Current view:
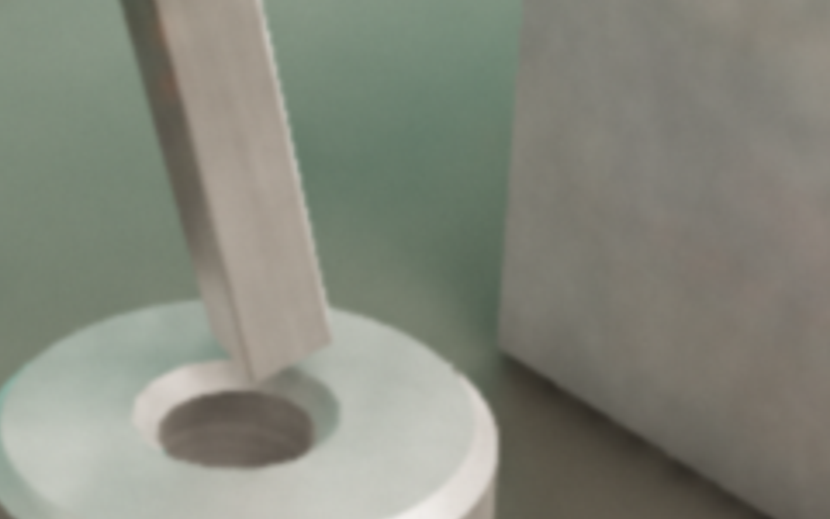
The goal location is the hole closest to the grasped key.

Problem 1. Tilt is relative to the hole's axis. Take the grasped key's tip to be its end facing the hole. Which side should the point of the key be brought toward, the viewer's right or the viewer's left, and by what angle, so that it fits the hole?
The viewer's left, 10.2°

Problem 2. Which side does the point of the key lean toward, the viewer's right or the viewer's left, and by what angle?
The viewer's right, 10.2°

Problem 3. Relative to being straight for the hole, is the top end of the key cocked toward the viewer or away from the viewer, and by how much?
Toward the viewer, 16.4°

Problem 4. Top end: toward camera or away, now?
toward

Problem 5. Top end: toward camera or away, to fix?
away

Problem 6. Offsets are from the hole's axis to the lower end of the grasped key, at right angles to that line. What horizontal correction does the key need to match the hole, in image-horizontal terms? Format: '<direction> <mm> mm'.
left 3.0 mm

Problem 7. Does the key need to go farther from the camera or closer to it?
Closer to the camera, by 1.8 mm.

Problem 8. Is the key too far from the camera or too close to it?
Too far from the camera, by 1.8 mm.

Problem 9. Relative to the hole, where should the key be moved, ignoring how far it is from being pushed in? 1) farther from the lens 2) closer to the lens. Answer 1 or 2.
2
